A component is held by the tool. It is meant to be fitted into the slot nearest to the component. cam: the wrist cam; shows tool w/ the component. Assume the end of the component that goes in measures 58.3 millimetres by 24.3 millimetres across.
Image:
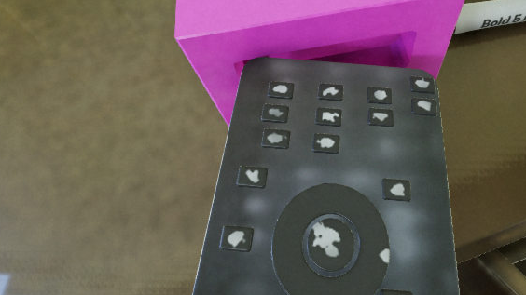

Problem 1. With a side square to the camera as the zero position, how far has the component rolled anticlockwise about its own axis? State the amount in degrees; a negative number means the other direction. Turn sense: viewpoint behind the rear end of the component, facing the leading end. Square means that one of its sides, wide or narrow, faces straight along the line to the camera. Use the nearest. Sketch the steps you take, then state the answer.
Across its leading end, its midline runs from (254, 72) to (422, 85)
Square to the camera, that would run from (255, 74) to (422, 84)
So it's rolled about 2° clockwise
=> -2

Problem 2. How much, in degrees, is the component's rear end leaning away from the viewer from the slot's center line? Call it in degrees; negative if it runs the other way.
-2

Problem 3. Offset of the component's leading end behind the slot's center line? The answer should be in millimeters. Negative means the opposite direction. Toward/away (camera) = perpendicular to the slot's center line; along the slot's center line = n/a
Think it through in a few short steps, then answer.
Leading end at (338, 79), slot at (328, 65)
Gap along the axis ≈ 7.3 mm
Pushed straight in, it lands at (334, 60)
Its miss has a component of 4.1 px toward the viewer
Scale that way ≈ 1.53 px/mm
Offset = 4.1 / 1.53 = 2.7 mm
=> -2.7

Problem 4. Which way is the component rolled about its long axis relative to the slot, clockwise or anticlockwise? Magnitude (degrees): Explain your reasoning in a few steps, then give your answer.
Across its leading end, its midline runs from (254, 72) to (422, 85)
Matched to the slot, that would run from (255, 76) to (423, 82)
So it's rolled about 5° clockwise
=> Clockwise, 5°

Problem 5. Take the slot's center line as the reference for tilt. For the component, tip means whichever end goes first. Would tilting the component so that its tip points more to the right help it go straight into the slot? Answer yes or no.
no

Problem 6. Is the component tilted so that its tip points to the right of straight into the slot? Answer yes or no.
yes
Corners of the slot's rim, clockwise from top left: (232, 61), (417, 29), (408, 69), (248, 98)
